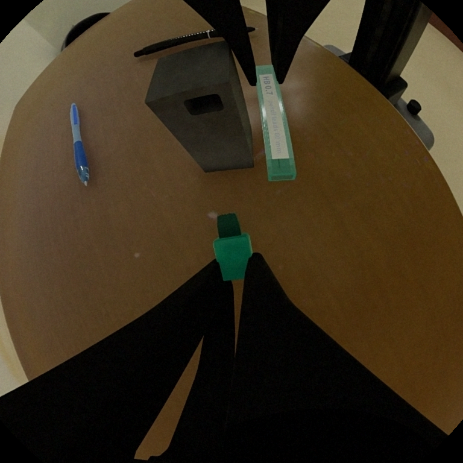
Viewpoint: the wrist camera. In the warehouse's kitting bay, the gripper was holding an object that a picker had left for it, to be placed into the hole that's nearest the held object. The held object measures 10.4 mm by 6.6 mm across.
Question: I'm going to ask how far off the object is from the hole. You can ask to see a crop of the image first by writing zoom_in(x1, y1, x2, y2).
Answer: zoom_in(60, 40, 320, 300)
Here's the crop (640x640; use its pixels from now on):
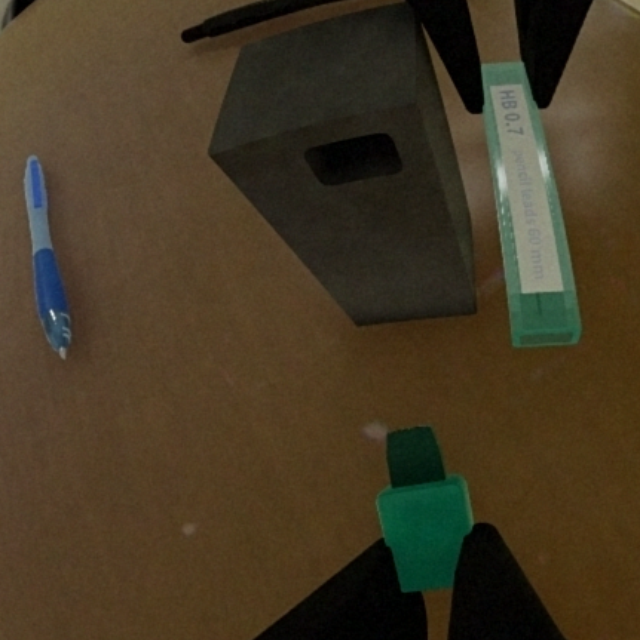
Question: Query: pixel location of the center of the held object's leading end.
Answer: [409, 428]
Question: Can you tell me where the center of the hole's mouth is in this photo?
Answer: [353, 160]
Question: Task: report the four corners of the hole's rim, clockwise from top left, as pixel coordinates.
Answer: [299, 150], [389, 131], [405, 172], [323, 187]
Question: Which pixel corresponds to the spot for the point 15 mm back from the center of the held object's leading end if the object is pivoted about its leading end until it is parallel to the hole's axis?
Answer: [411, 557]
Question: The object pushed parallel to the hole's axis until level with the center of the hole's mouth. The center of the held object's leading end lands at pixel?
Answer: [407, 167]
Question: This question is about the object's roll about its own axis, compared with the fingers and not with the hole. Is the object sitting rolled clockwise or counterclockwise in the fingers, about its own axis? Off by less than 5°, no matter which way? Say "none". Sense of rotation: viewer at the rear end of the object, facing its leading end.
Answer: none
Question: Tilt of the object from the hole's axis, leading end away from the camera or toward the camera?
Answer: Toward
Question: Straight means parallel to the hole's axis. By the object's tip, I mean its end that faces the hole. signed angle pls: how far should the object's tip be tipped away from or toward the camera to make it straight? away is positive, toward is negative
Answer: +16°
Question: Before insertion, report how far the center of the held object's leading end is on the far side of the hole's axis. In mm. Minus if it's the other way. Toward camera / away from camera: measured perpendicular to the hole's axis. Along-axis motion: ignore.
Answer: 1.4
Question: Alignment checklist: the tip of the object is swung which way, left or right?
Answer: left
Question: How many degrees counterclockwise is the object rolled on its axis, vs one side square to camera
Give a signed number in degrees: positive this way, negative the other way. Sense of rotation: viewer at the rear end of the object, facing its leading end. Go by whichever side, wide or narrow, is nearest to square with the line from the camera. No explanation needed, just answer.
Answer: 12
